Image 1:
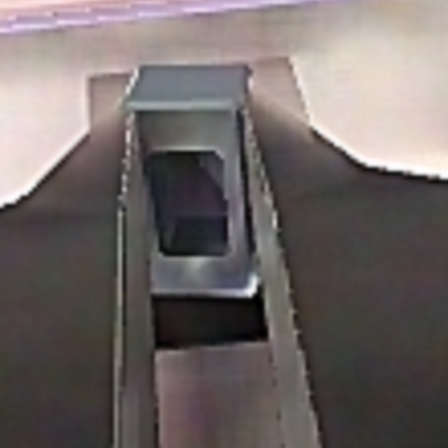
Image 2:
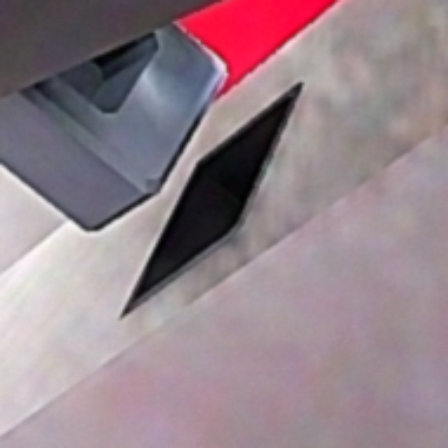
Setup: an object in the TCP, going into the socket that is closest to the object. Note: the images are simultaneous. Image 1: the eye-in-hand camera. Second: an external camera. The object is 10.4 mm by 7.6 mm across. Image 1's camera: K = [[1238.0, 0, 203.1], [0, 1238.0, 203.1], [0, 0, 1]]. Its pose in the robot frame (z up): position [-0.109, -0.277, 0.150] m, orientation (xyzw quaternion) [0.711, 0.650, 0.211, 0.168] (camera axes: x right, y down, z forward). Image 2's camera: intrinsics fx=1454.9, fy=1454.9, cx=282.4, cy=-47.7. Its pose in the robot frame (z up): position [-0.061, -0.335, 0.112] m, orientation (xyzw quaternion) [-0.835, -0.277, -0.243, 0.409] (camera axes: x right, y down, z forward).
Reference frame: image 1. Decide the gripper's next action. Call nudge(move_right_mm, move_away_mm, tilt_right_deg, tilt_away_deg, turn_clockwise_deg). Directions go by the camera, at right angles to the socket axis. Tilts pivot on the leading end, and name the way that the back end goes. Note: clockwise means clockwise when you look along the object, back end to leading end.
nudge(-0.2, -0.2, 1, -1, -13)

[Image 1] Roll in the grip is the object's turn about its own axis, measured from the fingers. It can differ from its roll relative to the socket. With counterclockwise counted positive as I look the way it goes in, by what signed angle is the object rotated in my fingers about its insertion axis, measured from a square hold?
-11.1°

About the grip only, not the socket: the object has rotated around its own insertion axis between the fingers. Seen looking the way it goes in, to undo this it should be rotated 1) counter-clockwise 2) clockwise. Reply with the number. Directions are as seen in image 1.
1
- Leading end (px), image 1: (205, 274)
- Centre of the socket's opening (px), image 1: (206, 310)
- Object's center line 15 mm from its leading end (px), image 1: (190, 131)
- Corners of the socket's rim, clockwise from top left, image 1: (139, 287), (265, 274), (279, 334), (143, 348)
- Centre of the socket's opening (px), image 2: (215, 194)
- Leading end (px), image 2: (166, 151)
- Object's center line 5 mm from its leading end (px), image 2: (100, 98)
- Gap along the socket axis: 4 mm
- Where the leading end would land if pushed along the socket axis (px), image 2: (214, 193)
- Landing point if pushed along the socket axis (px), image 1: (208, 308)

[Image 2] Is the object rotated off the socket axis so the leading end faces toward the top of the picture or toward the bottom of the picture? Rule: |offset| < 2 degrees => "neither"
neither
